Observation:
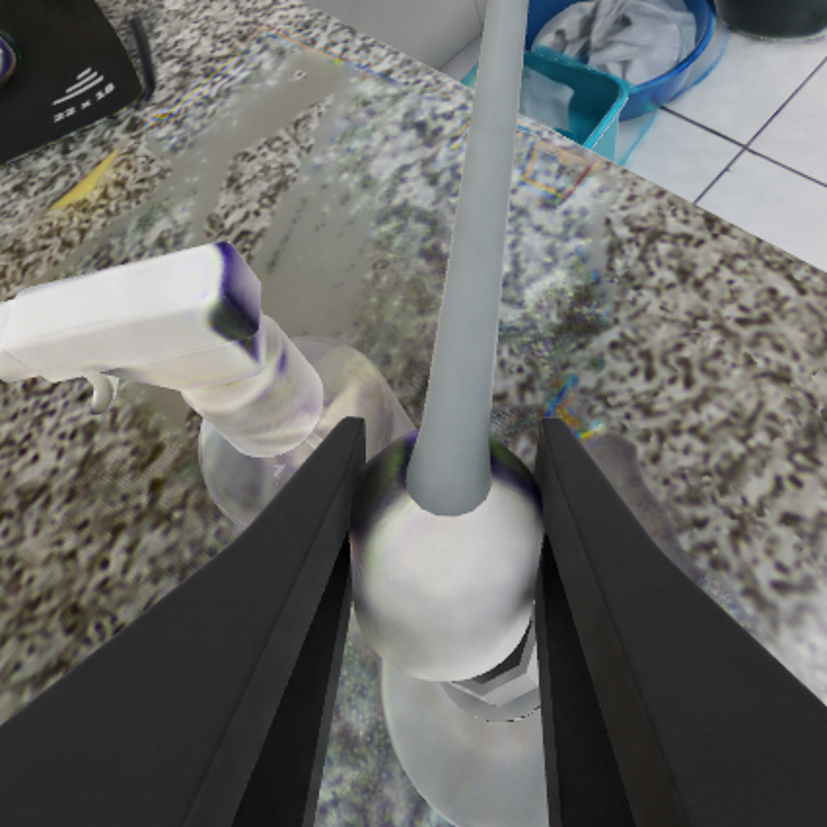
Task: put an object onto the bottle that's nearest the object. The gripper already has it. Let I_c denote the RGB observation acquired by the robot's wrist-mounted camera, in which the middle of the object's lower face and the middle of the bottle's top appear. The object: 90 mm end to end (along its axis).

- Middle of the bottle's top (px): (480, 623)
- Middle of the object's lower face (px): (442, 587)
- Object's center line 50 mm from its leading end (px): (458, 313)
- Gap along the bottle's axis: 26.0 mm
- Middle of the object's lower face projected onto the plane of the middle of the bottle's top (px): (478, 625)
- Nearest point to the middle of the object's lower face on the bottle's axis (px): (444, 584)
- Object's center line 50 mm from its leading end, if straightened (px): (319, 455)
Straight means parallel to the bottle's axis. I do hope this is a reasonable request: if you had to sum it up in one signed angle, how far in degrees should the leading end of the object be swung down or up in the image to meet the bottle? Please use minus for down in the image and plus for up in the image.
+18°
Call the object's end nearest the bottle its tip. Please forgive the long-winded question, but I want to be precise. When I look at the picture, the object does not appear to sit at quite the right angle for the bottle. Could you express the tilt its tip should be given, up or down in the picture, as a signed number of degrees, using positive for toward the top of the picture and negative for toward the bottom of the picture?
+18°
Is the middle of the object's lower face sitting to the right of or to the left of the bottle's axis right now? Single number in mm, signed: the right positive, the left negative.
-0.2
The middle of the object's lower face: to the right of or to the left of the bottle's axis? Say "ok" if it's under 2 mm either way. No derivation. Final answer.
ok
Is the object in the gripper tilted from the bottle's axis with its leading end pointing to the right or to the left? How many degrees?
Left, 14°
